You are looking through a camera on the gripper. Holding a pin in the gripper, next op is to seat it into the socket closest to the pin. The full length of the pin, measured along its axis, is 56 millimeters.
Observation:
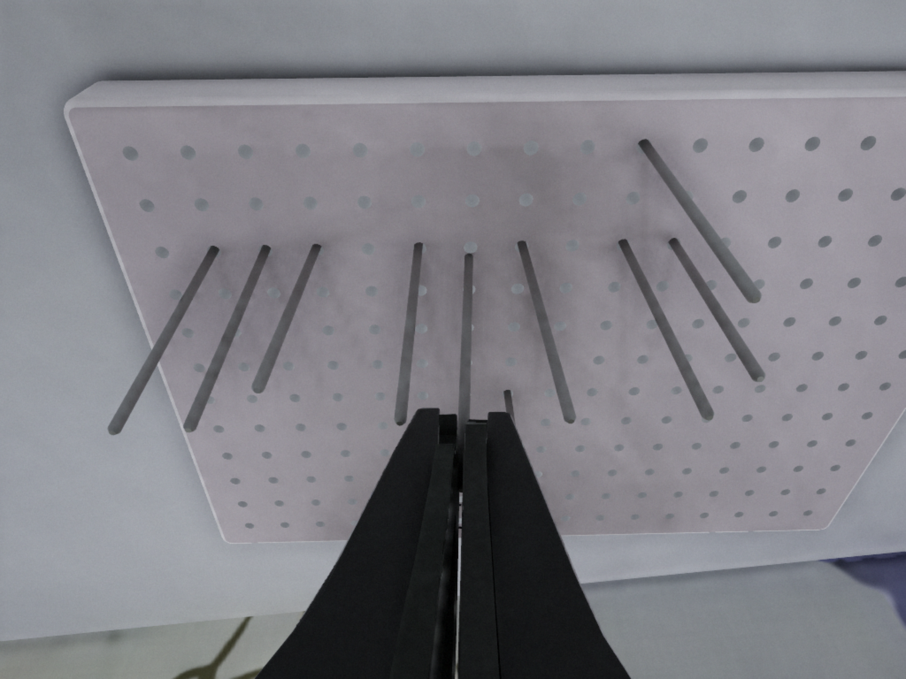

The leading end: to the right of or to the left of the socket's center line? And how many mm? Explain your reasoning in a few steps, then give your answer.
Leading end at [468, 255], socket at [470, 247]
Gap along the axis ≈ 0.4 mm
Pushed straight in, it lands at [468, 254]
Its miss has a component of 2.4 px left
Scale that way ≈ 5.14 px/mm
Offset = 2.4 / 5.14 = 0.5 mm
=> Left, 0.5 mm
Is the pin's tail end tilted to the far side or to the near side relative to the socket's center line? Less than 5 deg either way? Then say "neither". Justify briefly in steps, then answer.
If it were straight, the pin would be seen about 30° from end-on
It's seen about 32° from end-on
Its tail end leans 32 - 30 = 2° to the far side, so its leading end points to the near side
=> neither
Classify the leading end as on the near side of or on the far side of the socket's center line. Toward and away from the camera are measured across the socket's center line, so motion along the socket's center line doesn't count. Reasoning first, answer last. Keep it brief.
Leading end at [468, 255], socket at [470, 247]
Gap along the axis ≈ 0.4 mm
Pushed straight in, it lands at [468, 254]
Its miss has a component of 7.0 px to the far side
Scale that way ≈ 4.5 px/mm
Offset = 7.0 / 4.5 = 1.6 mm
=> Far side
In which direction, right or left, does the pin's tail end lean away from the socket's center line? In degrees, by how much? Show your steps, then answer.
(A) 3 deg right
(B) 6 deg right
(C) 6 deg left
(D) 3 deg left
Leading end at [468, 255]
50 mm back along its center line: [462, 456]
If it were straight, that would be at [485, 450]
The difference has a component of 23.3 px left
At about 7.64 px/mm, that's 23.3 / 7.64 = 3.0 mm
Its tail end leans asin(3.0 / 50) = 3° that way, so its leading end points right
=> D
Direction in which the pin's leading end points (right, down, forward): [0.04, -0.63, 0.77]
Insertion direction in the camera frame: [-0.02, -0.62, 0.79]
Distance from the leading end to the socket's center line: 1.6 mm
